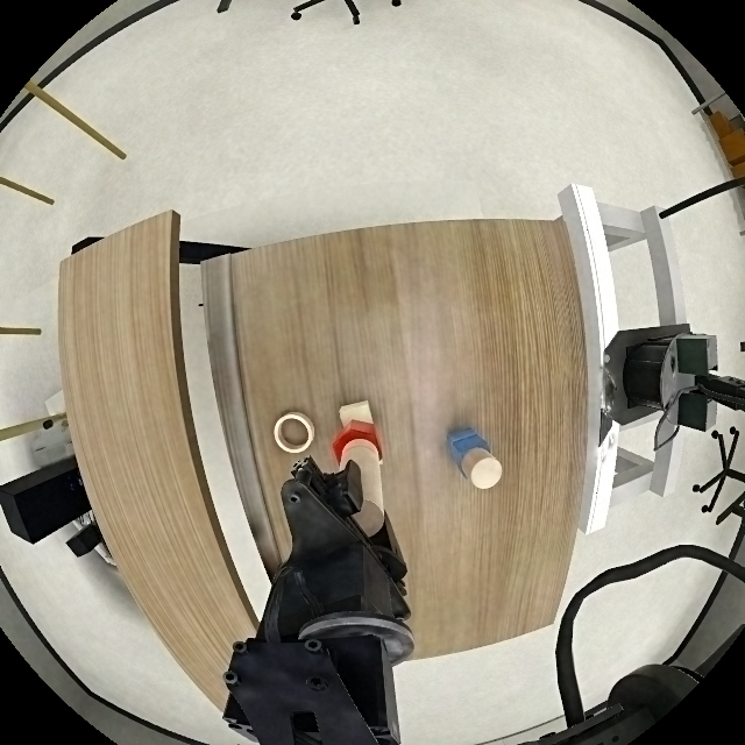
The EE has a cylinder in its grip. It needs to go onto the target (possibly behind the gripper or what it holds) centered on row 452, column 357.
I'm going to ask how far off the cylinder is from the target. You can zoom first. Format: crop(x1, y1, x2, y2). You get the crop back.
crop(270, 420, 430, 580)
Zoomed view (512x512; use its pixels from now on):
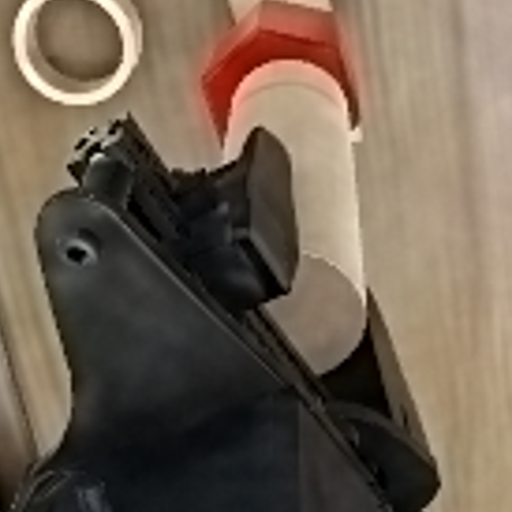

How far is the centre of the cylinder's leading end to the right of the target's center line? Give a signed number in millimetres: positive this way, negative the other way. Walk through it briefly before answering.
Leading end at [290, 113], target at [280, 104]
Gap along the axis ≈ 7.5 mm
Pushed straight on, it lands at [290, 103]
Its miss has a component of 9.9 px right
Scale that way ≈ 3.86 px/mm
Offset = 9.9 / 3.86 = 2.6 mm
Answer: 2.6

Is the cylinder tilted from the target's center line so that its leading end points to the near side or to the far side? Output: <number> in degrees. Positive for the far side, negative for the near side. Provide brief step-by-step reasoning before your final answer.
If it were straight, the cylinder would be seen about 19° from end-on
It's seen about 24° from end-on
Its rear end leans 24 - 19 = 5° to the far side, so its leading end points to the near side
Answer: -5

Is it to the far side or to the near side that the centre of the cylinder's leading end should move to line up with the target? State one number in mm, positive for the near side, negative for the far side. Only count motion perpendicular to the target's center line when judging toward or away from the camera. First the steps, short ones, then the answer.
Leading end at [290, 113], target at [280, 104]
Gap along the axis ≈ 7.5 mm
Pushed straight on, it lands at [290, 103]
Its miss has a component of 1.3 px to the near side
Scale that way ≈ 3.62 px/mm
Offset = 1.3 / 3.62 = 0.4 mm
Answer: -0.4
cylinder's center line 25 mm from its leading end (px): [287, 156]
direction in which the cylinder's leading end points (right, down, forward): [-0.01, -0.15, 0.99]
